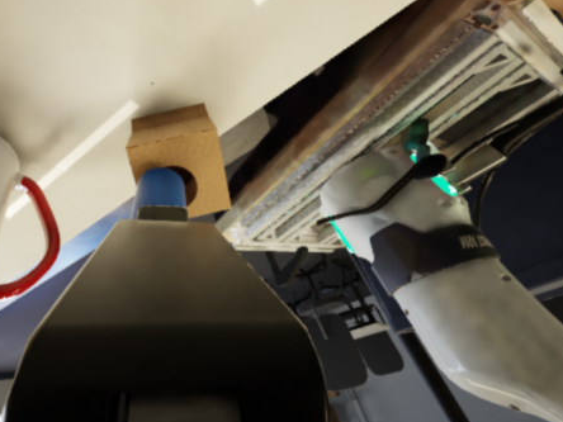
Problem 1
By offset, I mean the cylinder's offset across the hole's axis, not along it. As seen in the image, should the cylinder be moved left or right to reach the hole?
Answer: Right
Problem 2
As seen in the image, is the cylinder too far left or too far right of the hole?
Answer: Too far left
